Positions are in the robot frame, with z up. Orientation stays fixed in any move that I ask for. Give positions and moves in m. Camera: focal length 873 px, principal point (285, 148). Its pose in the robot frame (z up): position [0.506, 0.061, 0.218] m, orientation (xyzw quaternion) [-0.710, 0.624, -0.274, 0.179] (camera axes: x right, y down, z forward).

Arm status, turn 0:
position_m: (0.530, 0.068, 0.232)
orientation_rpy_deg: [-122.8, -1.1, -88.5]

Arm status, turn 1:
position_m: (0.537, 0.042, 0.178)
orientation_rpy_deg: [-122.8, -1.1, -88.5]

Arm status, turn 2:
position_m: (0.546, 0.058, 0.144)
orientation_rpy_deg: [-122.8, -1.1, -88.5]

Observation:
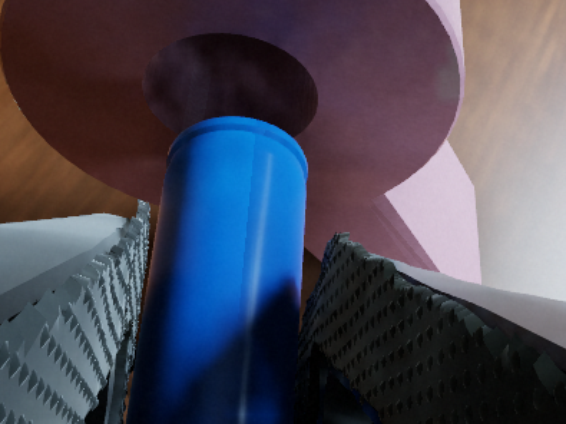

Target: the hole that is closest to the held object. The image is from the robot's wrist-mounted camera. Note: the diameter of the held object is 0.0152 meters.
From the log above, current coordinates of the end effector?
(0.546, 0.058, 0.144)

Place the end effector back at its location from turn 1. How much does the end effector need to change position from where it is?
(-0.009, -0.016, 0.034)

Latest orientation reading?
[-122.8, -1.1, -88.5]
